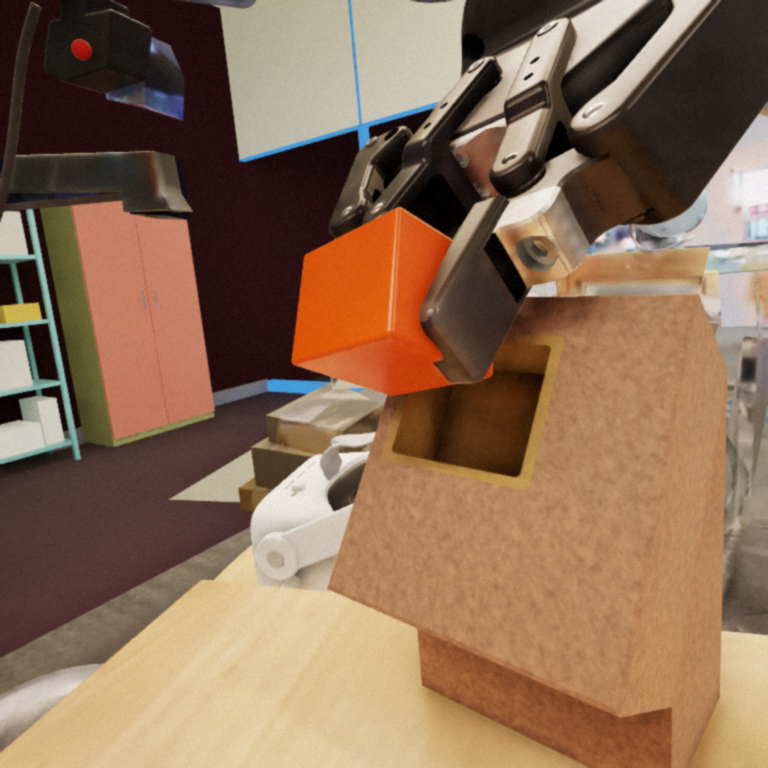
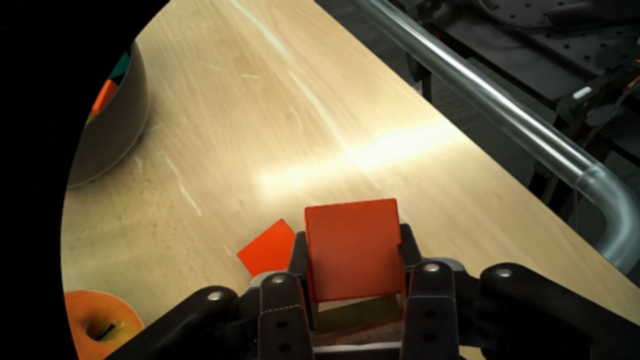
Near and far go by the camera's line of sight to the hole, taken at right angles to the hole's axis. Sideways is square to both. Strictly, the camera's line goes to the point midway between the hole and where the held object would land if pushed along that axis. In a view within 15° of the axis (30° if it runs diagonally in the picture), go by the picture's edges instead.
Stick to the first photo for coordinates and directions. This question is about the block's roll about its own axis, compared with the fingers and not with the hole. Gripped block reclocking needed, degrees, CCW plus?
-8°
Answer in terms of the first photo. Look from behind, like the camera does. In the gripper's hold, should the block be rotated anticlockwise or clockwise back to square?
It should be rotated clockwise by 8 degrees.
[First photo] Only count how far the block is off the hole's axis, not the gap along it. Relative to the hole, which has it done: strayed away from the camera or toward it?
away
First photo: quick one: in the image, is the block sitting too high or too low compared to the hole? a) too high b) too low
a
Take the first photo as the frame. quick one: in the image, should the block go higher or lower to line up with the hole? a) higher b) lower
b
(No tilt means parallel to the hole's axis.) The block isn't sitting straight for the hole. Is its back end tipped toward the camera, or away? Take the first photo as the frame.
Away
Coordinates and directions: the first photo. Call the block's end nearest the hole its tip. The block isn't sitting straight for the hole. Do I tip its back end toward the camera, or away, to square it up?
Toward
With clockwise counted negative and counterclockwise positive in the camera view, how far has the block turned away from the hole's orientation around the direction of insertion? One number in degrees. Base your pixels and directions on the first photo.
+11°
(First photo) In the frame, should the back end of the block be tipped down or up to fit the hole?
up
